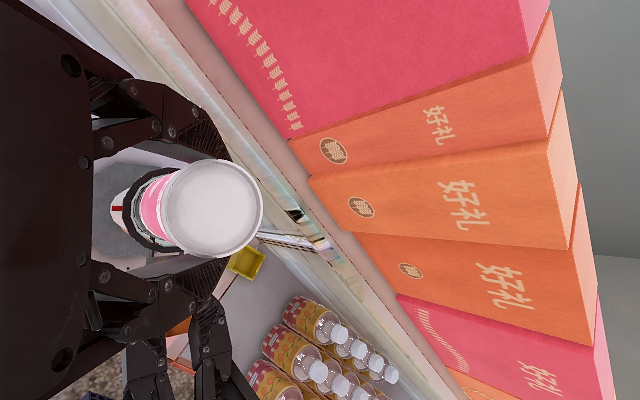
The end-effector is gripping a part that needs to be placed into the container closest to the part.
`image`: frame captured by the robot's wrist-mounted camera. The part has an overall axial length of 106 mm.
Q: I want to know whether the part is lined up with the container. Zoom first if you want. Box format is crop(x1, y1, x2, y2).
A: crop(90, 140, 240, 290)
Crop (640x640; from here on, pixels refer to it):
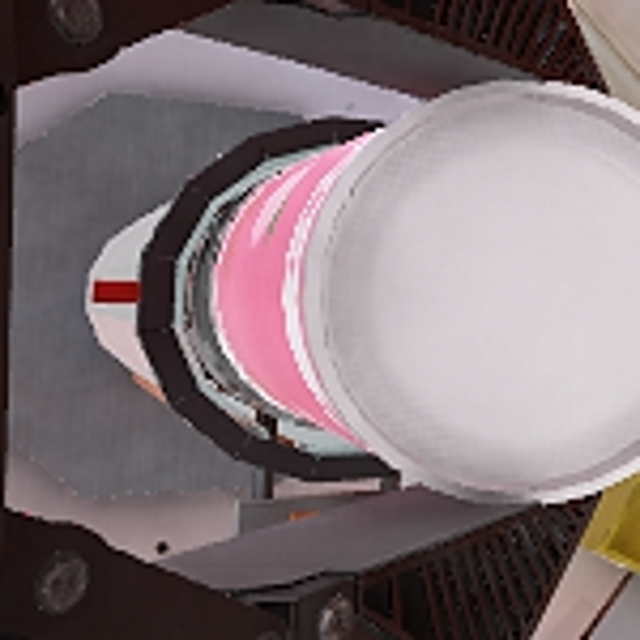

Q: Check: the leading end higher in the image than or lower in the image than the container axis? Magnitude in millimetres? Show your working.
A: Leading end at [377, 287], container at [361, 299]
Gap along the axis ≈ 0.8 mm
Pushed straight in, it lands at [376, 287]
Its miss has a component of 11.6 px up in the image
Scale that way ≈ 4.65 px/mm
Offset = 11.6 / 4.65 = 2.5 mm
Final answer: higher, 2.5 mm
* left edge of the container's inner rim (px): [175, 300]
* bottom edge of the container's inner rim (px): [359, 454]
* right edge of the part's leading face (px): [522, 288]
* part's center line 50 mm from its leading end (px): [440, 289]
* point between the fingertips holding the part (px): [542, 290]
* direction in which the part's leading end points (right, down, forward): [-0.63, 0.02, 0.77]
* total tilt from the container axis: 1°
